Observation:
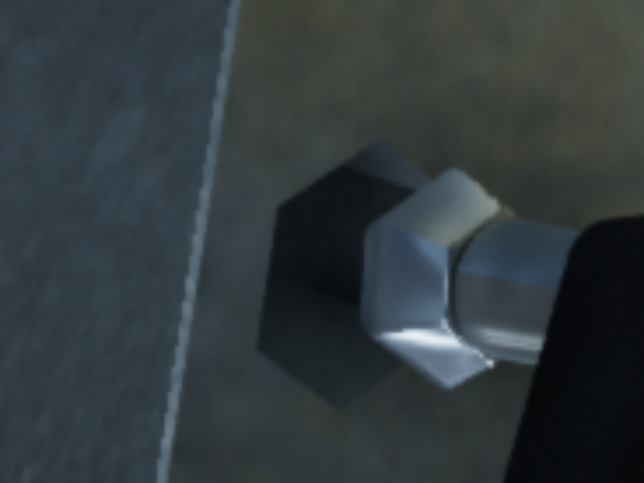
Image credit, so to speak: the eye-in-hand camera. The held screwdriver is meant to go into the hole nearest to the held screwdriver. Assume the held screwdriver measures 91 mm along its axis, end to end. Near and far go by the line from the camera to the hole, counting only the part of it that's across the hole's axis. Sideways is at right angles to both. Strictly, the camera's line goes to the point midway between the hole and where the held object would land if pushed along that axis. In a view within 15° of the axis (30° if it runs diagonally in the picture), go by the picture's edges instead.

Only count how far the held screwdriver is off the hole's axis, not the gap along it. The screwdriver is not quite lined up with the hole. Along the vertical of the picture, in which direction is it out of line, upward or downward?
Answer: Upward

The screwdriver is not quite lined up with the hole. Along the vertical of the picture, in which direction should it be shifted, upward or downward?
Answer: Downward

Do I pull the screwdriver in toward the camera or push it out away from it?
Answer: Push it out away from the camera, 2.6 mm.

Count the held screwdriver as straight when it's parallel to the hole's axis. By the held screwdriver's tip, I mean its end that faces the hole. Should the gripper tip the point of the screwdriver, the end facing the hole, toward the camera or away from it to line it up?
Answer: Toward the camera

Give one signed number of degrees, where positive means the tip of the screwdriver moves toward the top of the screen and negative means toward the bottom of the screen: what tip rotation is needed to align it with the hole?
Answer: 6

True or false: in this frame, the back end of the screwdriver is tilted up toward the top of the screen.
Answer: True

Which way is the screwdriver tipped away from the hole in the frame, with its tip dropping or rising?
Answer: dropping
